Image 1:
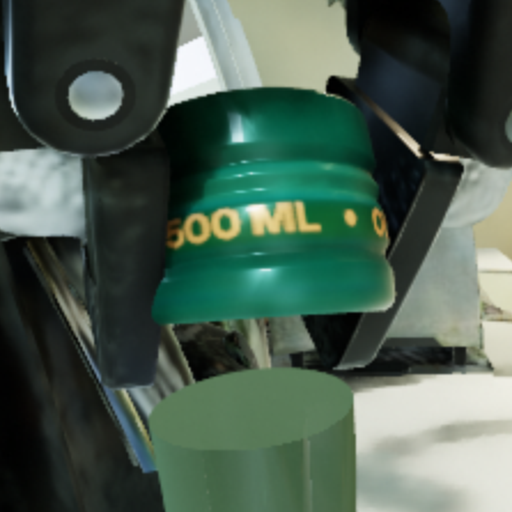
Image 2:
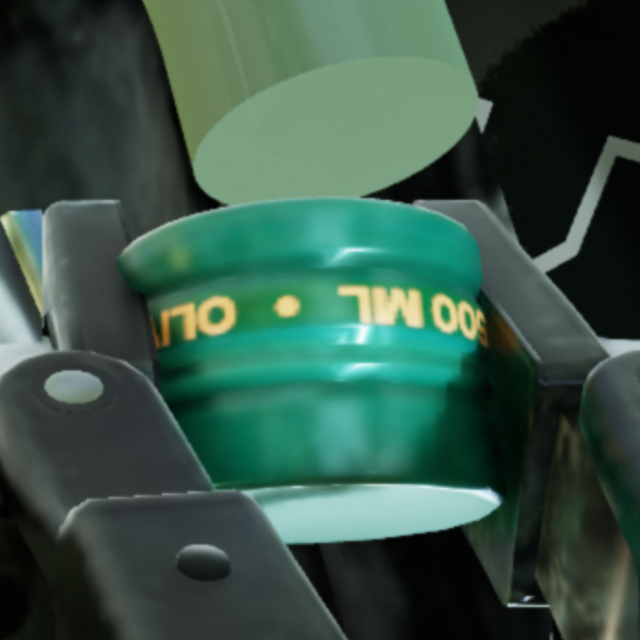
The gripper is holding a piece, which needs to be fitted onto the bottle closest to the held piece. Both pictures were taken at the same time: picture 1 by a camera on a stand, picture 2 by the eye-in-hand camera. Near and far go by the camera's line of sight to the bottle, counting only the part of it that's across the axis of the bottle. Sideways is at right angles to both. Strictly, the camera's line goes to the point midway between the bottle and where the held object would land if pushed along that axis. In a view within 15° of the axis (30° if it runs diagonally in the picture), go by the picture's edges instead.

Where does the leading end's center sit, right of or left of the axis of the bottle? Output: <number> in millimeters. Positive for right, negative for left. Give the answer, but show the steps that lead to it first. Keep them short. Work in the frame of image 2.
Leading end at (291, 252), bottle at (334, 138)
Gap along the axis ≈ 8.9 mm
Pushed straight on, it lands at (266, 165)
Its miss has a component of 73.2 px left
Scale that way ≈ 11.54 px/mm
Offset = 73.2 / 11.54 = 6.3 mm
Answer: -6.3
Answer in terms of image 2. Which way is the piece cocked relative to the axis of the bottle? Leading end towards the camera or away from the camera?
Towards
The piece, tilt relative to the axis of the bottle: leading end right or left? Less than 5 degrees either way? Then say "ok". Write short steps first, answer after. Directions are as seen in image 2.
Leading end at (291, 252)
20 mm back along its center line: (309, 479)
If it were straight, that would be at (352, 465)
The difference has a component of 46.5 px left
At about 12.34 px/mm, that's 46.5 / 12.34 = 3.8 mm
Its rear end leans asin(3.8 / 20) = 11° that way, so its leading end points right
Answer: Right
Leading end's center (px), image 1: (271, 315)
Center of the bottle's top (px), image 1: (250, 402)
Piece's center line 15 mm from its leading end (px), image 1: (254, 194)
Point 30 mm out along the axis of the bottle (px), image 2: (433, 454)
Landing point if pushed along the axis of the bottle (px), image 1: (281, 384)
